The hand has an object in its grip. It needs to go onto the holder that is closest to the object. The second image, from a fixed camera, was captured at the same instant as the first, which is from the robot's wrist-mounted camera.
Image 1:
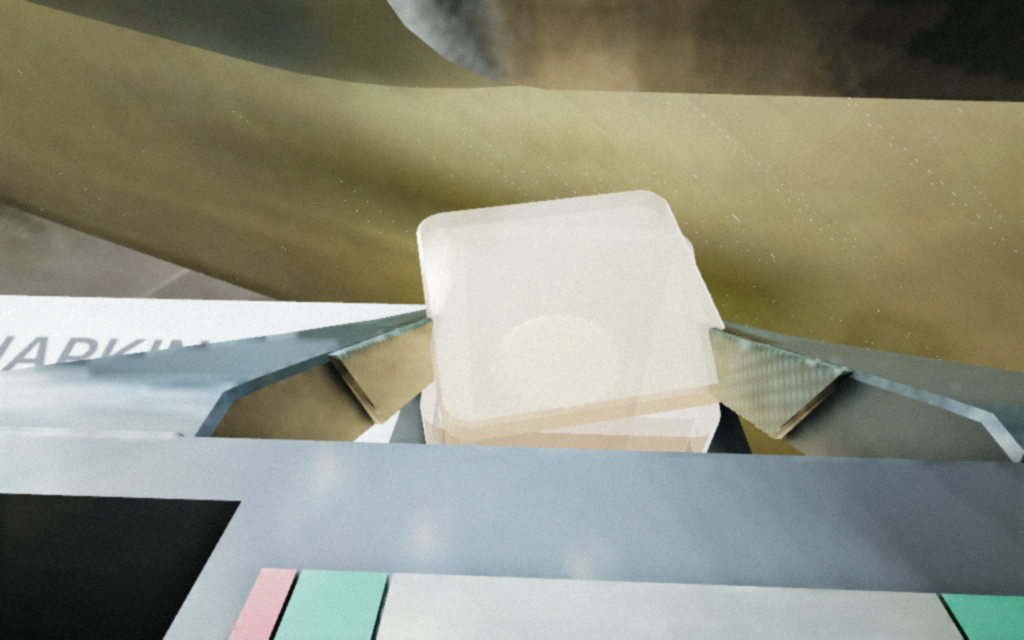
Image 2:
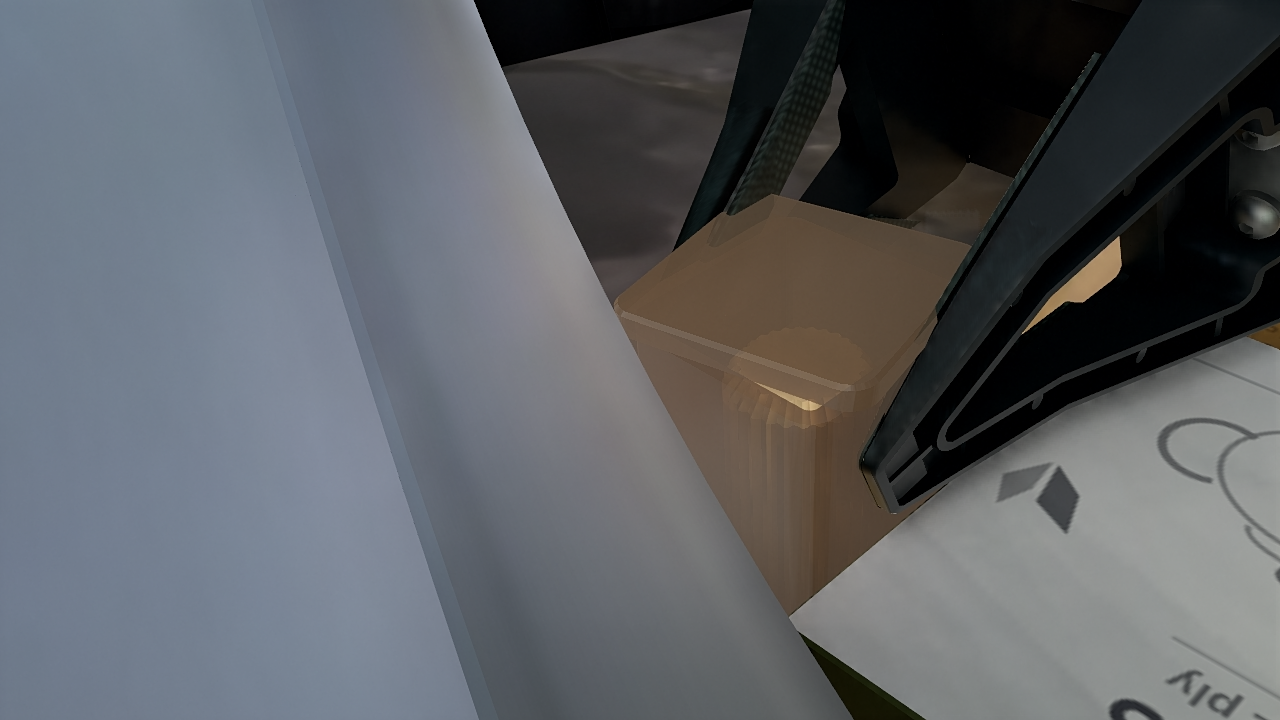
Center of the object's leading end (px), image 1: (565, 307)
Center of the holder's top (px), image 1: (569, 317)
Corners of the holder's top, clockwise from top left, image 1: (445, 222), (690, 229), (727, 440), (415, 428)
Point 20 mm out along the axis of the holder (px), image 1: (579, 213)
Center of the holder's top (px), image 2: (797, 307)
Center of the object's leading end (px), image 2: (799, 299)
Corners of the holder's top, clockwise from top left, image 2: (601, 314), (784, 209), (999, 300), (813, 435)
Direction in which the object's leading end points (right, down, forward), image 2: [0.07, 0.80, 0.59]
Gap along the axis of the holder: 0.0018 m
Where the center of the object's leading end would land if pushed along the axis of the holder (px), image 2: (799, 310)
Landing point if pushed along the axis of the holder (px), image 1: (564, 315)

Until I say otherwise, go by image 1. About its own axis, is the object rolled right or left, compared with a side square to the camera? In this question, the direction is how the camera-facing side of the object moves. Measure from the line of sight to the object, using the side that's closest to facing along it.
Right

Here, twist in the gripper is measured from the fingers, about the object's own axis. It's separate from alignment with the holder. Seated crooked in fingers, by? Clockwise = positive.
-12°

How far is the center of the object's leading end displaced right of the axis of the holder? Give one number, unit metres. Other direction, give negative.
-0.0007

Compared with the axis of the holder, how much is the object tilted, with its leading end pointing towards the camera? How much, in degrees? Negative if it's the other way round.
-1

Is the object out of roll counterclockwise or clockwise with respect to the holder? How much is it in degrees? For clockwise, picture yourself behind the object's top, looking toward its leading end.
Counterclockwise, 12 degrees

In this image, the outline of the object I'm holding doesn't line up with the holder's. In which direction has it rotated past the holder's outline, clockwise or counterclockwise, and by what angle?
Counterclockwise, 12°.
